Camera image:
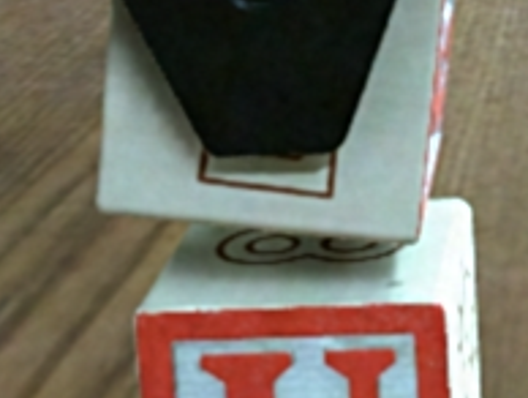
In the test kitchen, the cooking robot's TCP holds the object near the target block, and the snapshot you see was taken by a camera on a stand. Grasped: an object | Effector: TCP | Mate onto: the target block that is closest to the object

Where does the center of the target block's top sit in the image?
(312, 249)
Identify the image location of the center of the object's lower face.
(279, 183)
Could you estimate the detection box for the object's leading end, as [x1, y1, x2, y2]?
[93, 124, 438, 251]
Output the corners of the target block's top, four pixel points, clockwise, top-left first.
(194, 205), (470, 196), (448, 300), (129, 310)
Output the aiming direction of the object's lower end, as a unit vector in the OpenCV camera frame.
[-0.13, 0.97, 0.21]
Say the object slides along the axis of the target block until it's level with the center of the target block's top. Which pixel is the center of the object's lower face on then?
(283, 251)
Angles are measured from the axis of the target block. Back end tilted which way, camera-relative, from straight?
Toward the camera.
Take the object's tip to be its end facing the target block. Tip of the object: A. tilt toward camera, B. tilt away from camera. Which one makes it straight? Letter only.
A
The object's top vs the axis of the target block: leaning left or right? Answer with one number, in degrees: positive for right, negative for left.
8
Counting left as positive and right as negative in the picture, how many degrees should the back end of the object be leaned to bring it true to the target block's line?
8°
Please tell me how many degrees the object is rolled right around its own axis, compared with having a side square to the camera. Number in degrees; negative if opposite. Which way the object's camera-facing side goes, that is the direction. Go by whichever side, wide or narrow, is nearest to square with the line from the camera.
-6
